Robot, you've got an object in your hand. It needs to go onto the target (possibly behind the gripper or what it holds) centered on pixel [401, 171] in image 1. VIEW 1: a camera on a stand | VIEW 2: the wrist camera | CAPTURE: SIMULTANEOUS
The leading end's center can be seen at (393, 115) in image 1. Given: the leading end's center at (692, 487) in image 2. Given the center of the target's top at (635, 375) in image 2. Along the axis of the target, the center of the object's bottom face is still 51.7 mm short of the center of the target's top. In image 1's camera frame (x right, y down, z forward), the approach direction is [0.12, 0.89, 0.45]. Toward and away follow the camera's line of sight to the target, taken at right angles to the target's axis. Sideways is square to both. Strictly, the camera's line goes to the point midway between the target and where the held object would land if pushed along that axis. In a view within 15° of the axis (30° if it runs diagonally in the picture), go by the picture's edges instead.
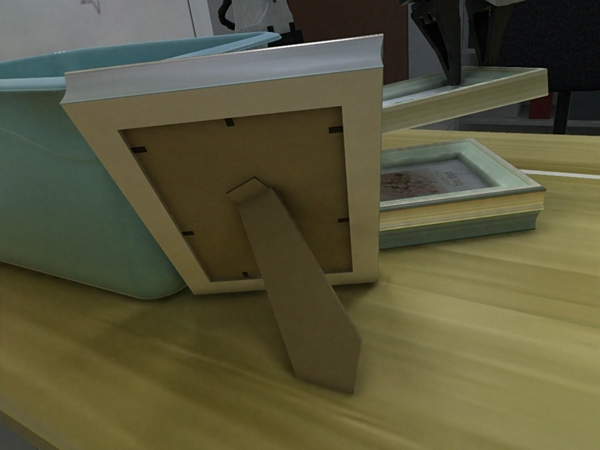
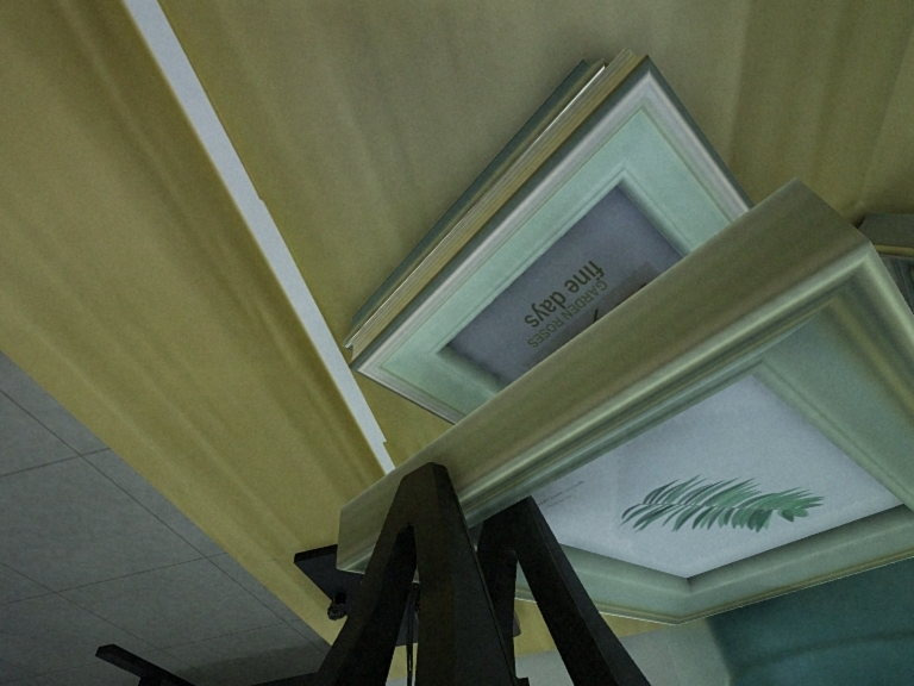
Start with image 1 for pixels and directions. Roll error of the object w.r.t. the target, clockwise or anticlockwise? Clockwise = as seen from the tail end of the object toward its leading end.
Anticlockwise
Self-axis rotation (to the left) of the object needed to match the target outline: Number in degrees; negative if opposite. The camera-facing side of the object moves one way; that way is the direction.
2
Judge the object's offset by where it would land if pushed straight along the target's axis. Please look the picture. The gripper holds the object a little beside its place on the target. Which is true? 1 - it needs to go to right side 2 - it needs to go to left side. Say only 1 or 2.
1
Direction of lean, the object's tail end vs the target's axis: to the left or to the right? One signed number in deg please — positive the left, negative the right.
7
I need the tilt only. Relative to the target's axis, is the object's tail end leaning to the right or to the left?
Left
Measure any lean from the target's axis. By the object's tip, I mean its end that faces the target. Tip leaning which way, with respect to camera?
Toward the camera.
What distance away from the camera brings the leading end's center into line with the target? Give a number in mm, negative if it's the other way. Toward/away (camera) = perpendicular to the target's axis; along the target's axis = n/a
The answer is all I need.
-2.2
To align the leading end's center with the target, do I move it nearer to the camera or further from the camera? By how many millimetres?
Nearer, 2.2 mm
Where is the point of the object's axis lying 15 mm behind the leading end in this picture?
(390, 98)
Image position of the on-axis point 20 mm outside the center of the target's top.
(400, 150)
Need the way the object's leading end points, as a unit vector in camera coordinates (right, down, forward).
[0.22, 0.91, 0.34]
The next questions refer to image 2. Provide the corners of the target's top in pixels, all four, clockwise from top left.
(652, 62), (878, 379), (627, 521), (351, 371)
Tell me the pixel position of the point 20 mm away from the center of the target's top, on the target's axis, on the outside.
(654, 410)
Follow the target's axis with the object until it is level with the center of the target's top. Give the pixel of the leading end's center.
(635, 385)
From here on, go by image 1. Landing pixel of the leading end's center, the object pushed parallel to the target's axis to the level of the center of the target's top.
(394, 170)
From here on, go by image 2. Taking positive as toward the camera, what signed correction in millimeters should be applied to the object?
+5.7 mm
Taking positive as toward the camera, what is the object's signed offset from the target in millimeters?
-5.7 mm
